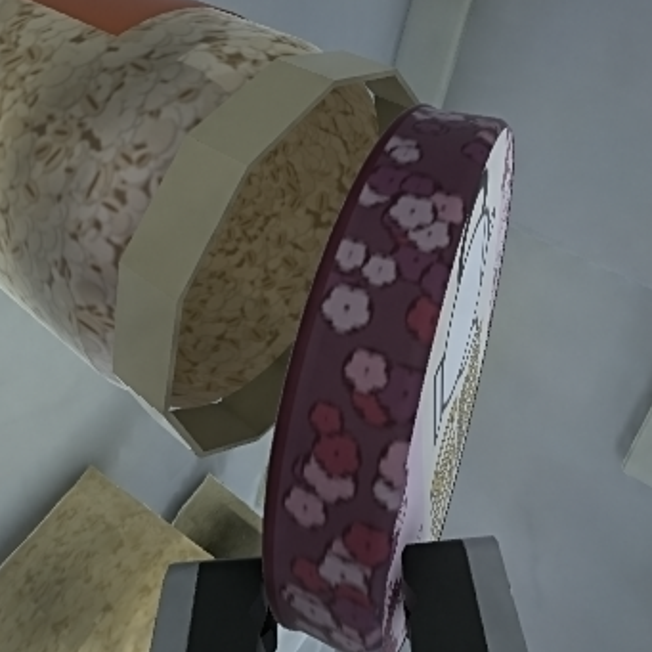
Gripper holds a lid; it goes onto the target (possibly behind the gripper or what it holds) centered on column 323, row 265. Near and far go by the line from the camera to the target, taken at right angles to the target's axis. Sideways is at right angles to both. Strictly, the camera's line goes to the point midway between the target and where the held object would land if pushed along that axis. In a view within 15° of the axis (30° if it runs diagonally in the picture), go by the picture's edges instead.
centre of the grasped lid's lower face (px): (379, 341)
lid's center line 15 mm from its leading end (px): (448, 363)
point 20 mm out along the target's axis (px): (397, 307)
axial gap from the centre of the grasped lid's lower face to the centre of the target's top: 19.8 mm
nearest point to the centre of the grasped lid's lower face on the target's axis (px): (396, 306)
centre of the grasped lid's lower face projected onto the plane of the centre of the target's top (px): (307, 297)
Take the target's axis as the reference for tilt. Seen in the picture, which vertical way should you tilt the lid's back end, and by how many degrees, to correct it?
Down, 14°
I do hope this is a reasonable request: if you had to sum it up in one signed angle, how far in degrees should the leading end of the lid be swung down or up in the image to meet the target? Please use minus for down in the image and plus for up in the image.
+14°
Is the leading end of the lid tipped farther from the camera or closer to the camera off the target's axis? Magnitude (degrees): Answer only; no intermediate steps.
closer, 2°
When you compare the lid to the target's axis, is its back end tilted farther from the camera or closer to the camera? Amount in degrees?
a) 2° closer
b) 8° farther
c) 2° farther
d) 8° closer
c
